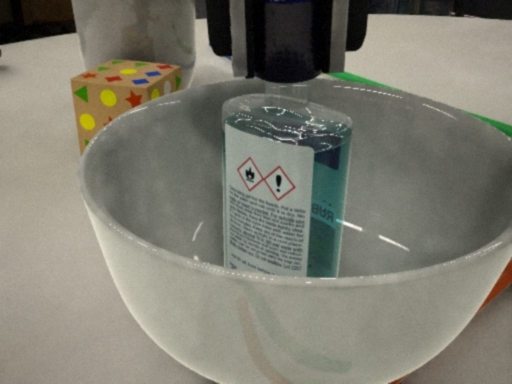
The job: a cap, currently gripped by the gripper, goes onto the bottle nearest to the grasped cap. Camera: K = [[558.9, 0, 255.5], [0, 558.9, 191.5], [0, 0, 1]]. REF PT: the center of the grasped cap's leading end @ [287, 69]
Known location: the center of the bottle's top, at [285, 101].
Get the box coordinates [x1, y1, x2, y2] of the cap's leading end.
[252, 56, 323, 84]
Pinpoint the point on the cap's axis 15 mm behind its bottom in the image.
[287, 25]
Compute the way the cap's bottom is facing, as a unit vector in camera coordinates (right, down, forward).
[0.05, 0.82, 0.57]
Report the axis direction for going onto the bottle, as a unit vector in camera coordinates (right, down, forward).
[-0.01, 0.88, 0.48]
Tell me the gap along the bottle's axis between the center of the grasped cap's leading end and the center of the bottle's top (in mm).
11.9
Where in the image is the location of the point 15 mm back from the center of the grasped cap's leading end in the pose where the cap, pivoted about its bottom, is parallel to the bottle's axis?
[289, 23]
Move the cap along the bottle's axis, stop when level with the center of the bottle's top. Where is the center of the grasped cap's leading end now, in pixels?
[286, 103]
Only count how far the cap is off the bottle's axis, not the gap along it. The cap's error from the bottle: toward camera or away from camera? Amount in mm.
Toward camera, 1.8 mm.
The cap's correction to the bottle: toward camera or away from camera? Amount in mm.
Away from camera, 1.8 mm.
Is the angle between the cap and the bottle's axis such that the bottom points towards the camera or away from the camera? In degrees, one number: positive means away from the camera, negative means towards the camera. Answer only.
6
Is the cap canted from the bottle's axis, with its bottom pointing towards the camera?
no
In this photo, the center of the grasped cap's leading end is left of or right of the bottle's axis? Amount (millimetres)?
0.3 mm right
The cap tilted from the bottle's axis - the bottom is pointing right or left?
right
